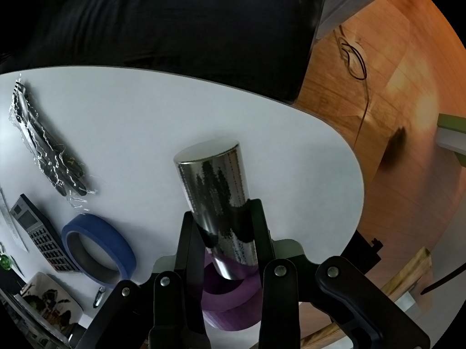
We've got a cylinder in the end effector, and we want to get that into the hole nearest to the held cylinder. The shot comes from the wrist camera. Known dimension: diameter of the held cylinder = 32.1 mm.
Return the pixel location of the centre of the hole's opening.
(222, 274)
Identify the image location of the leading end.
(237, 261)
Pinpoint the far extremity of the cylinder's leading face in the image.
(230, 247)
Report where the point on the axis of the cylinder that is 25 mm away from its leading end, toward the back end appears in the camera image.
(230, 237)
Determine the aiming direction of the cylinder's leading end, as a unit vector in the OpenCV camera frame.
[0.20, 0.89, 0.41]
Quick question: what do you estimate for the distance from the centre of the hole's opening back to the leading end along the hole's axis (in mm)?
3.1
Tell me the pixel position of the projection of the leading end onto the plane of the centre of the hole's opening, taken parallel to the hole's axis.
(239, 264)
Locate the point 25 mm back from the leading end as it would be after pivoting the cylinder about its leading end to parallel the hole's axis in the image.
(226, 235)
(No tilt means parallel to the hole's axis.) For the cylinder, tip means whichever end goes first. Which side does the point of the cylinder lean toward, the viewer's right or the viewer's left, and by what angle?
The viewer's left, 3°
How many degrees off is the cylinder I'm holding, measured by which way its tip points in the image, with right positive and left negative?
-3°
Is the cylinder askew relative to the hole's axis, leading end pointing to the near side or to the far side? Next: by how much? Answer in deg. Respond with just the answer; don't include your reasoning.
7 degrees to the far side
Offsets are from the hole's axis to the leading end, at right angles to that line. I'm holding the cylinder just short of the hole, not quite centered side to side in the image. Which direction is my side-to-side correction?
Leftward.
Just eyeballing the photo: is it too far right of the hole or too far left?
It's too far right.
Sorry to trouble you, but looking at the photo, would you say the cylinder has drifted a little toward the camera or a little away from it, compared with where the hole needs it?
away
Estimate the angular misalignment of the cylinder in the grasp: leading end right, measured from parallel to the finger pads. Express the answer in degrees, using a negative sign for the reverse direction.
0
